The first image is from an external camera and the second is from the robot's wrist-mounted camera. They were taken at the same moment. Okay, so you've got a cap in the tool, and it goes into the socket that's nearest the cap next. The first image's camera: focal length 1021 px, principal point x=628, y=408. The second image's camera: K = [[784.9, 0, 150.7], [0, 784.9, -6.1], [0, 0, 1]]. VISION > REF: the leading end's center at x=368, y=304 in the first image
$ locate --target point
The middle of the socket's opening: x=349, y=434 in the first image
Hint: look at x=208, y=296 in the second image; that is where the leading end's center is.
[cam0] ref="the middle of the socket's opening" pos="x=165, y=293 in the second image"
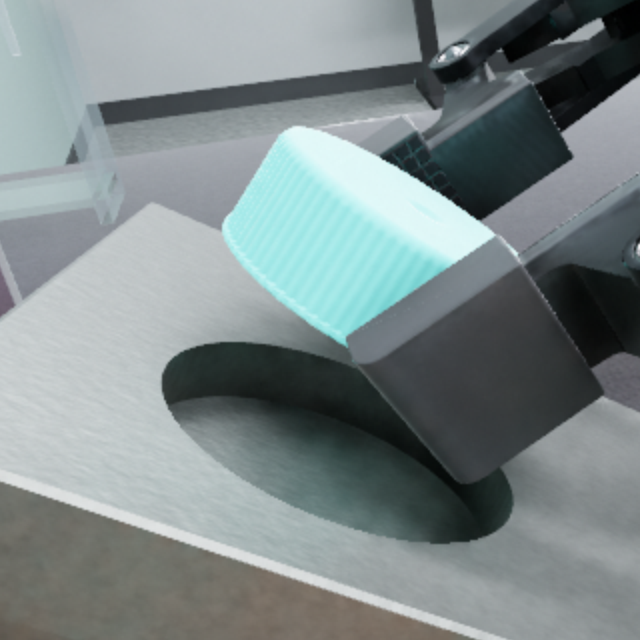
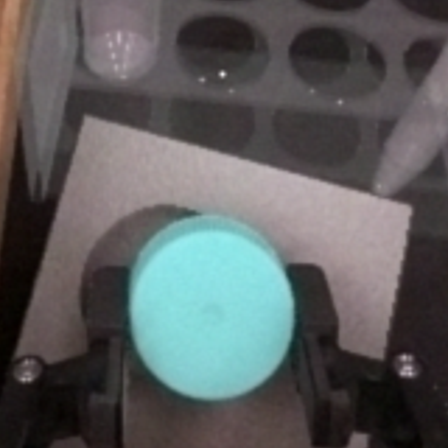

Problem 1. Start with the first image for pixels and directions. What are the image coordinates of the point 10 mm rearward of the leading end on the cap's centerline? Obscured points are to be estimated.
x=414, y=231

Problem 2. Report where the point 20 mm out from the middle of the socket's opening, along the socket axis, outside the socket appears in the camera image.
x=422, y=276

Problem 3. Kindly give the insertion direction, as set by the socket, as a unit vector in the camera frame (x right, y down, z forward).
[-0.46, 0.84, 0.27]

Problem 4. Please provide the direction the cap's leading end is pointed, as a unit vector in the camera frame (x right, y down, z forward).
[-0.57, 0.79, 0.22]

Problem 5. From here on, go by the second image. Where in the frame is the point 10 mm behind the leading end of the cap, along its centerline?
x=211, y=311

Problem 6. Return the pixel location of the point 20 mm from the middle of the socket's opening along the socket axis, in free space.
x=168, y=308

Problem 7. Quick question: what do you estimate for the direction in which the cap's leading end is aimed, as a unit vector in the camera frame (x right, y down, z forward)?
[0.00, 0.09, 1.00]

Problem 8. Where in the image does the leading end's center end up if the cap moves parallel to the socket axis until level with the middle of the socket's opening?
x=203, y=288

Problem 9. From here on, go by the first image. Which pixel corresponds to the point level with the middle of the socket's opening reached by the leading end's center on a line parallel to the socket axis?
x=327, y=394

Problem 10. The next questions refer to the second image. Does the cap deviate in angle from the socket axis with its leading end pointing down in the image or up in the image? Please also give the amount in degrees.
Up, 7 degrees

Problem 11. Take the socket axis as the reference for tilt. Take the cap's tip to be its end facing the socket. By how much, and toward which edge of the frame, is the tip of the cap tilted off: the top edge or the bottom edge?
7° toward the top edge

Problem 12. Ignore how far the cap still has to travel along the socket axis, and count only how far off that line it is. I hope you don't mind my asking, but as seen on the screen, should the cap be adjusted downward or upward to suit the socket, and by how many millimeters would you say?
Downward, 1.1 mm

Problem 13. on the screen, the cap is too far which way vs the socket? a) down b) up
b
